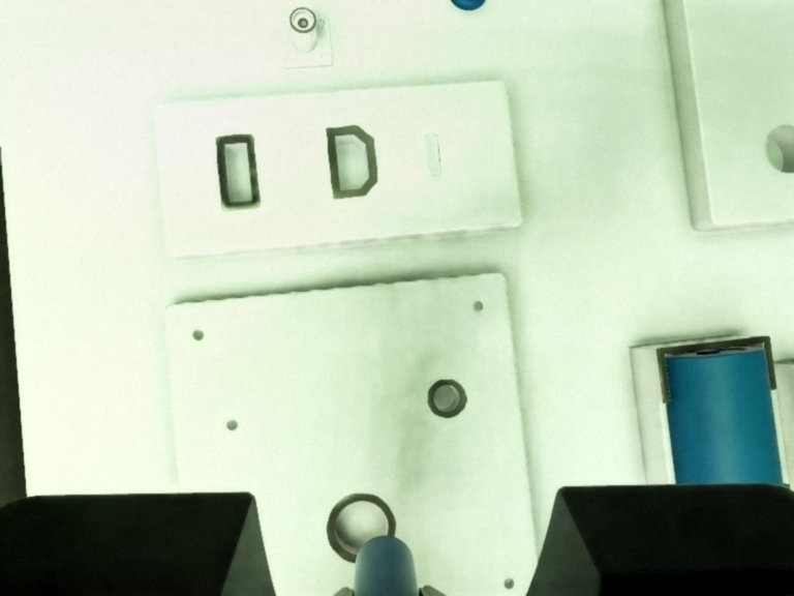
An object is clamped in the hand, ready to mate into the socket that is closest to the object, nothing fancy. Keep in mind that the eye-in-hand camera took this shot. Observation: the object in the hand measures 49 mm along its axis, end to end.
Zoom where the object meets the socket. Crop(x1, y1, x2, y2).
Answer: crop(310, 456, 450, 596)
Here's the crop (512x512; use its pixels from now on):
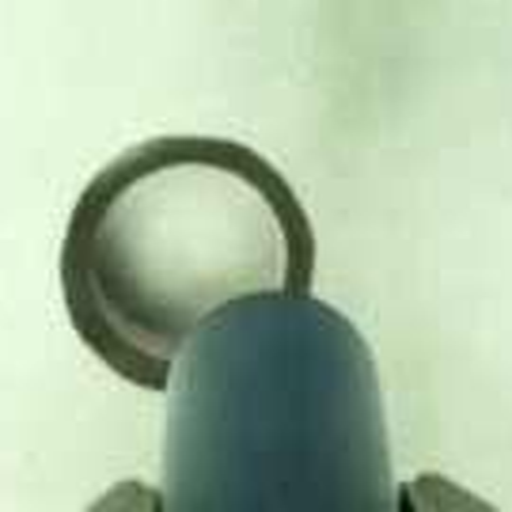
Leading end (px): [273, 396]
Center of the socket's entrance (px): [189, 264]
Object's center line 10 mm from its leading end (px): [275, 449]
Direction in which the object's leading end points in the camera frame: [-0.03, 0.04, 1.00]
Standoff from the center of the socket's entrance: 29.0 mm
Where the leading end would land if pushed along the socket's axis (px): [245, 280]
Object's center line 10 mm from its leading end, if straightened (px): [285, 445]
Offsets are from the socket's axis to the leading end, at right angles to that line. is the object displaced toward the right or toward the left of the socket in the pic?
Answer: toward the right
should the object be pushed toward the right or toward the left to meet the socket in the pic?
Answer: toward the left
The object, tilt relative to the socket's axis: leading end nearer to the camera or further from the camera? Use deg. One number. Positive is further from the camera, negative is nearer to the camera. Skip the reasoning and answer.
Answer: 0
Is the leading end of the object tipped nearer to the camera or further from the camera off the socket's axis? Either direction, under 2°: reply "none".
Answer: none
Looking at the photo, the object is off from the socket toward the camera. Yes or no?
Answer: No
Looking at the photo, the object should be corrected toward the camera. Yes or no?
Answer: Yes
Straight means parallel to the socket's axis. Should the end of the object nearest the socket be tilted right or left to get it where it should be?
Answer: left
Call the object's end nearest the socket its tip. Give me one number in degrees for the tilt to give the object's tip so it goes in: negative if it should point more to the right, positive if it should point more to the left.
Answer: +4°
